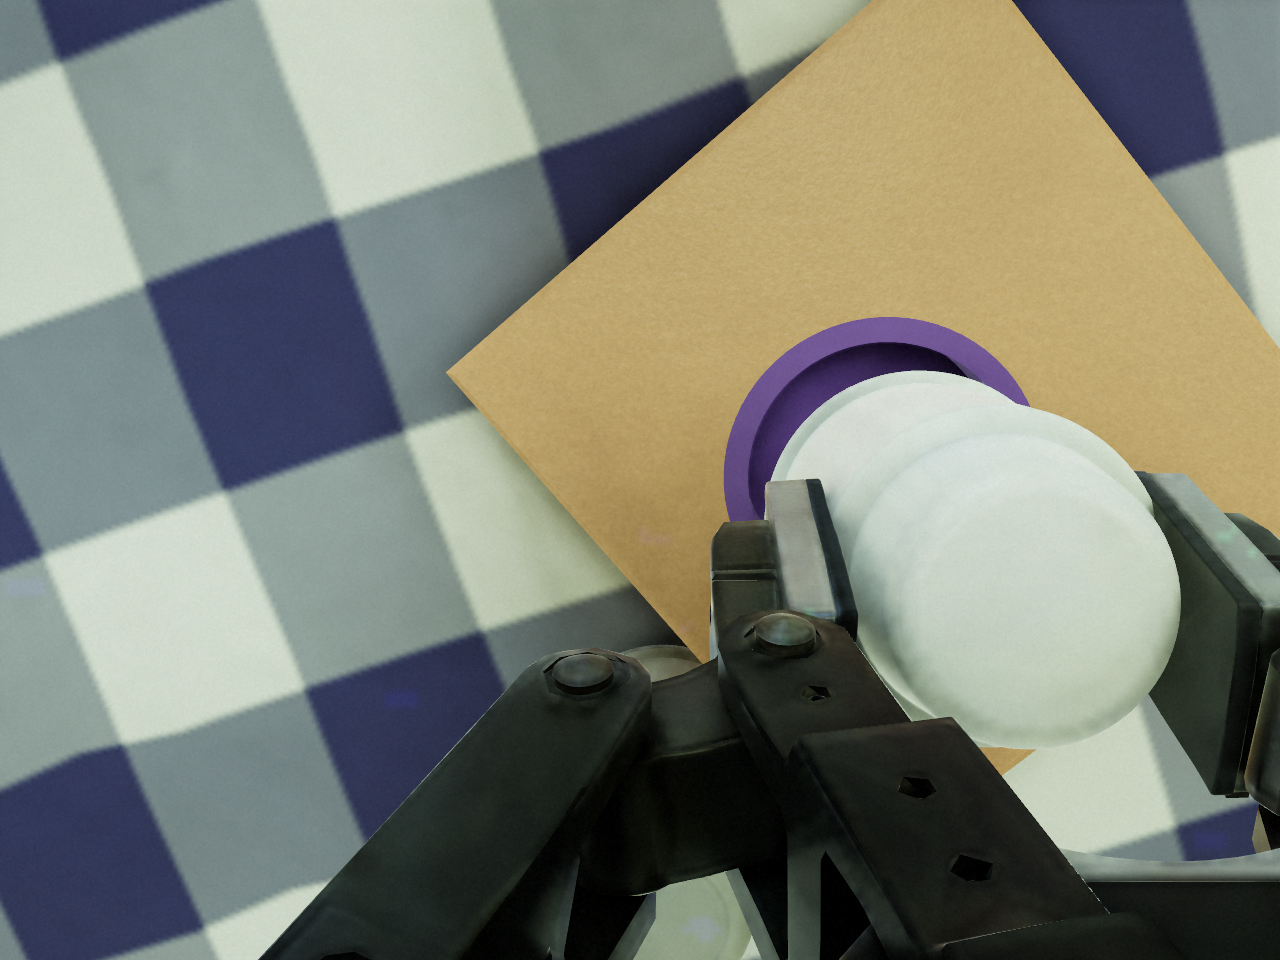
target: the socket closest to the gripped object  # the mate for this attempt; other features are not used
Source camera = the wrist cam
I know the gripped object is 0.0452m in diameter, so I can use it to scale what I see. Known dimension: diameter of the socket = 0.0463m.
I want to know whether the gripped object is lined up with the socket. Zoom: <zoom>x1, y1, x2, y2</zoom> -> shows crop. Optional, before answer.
<zoom>500, 200, 1260, 960</zoom>
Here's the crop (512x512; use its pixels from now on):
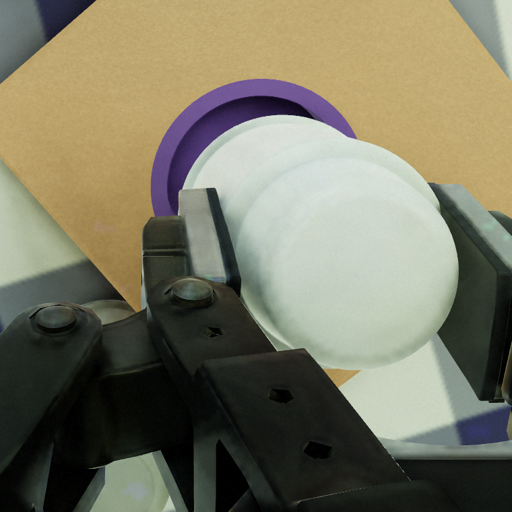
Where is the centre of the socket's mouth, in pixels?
(257, 186)
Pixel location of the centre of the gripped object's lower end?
(279, 216)
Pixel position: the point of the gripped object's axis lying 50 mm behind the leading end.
(331, 254)
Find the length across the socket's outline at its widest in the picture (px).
184 px
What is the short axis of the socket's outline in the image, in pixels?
175 px
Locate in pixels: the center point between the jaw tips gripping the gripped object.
(312, 232)
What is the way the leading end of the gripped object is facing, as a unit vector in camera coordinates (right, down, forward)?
[0.03, -0.10, 0.99]
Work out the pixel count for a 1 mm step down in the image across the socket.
3.8
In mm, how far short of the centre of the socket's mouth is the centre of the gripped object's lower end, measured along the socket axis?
Can't tell exactly when looking along the axis: probably 13 to 38 mm. A look from the side would settle it.
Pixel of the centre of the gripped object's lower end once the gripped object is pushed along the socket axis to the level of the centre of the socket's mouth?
(258, 188)
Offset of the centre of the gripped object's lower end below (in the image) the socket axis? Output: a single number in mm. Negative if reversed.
1
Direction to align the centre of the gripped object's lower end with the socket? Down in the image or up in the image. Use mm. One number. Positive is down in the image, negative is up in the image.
-1
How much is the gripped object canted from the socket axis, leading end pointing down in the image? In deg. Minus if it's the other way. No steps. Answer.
6
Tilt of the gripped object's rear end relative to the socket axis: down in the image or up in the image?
up
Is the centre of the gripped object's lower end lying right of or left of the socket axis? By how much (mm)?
0 mm
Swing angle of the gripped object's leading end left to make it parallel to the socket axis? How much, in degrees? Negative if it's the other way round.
0
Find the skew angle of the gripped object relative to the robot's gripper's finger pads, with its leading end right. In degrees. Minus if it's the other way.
0
